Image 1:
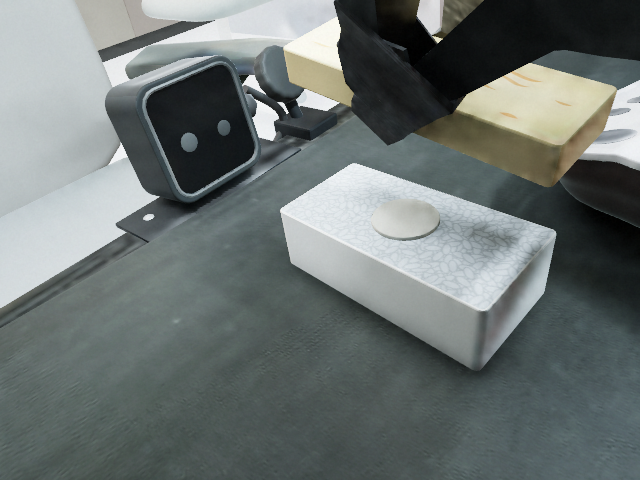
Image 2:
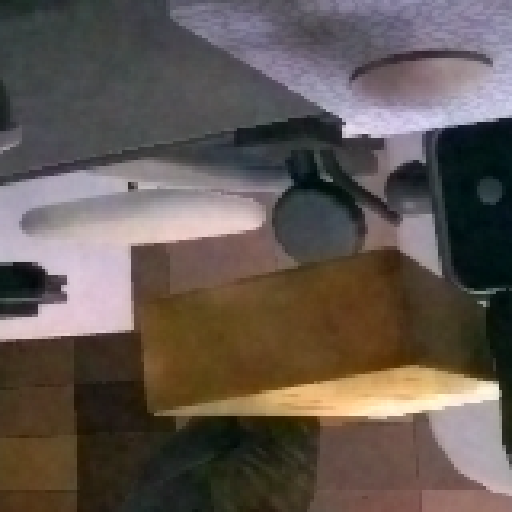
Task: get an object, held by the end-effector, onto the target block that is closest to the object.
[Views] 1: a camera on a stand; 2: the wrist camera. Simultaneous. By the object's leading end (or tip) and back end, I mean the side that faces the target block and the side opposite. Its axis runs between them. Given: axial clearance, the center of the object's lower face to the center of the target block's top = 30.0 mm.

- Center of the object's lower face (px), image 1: (427, 104)
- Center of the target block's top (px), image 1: (405, 216)
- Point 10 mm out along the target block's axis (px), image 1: (404, 186)
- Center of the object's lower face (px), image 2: (381, 315)
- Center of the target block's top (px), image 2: (422, 81)
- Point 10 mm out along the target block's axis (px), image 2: (429, 155)
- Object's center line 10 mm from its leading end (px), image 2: (393, 395)
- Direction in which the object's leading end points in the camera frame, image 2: [-0.15, -0.94, 0.31]
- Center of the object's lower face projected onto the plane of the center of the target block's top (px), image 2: (361, 87)
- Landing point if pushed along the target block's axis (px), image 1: (426, 205)

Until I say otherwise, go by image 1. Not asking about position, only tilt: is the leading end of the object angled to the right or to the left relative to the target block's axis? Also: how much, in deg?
Left, 2°

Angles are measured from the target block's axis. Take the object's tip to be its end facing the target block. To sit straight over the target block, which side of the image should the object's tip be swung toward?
Right

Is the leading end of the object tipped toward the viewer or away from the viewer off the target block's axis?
Away

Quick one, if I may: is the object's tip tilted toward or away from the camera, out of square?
Away

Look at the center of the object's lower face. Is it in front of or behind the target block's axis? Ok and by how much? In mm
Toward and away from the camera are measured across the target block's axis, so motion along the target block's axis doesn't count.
Behind, 5.5 mm

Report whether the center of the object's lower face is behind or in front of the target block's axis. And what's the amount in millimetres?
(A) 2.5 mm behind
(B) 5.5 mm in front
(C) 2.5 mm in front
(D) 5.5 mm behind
D

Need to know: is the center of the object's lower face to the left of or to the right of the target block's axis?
Right

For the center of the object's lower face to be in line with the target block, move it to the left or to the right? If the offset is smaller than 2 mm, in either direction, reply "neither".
Left
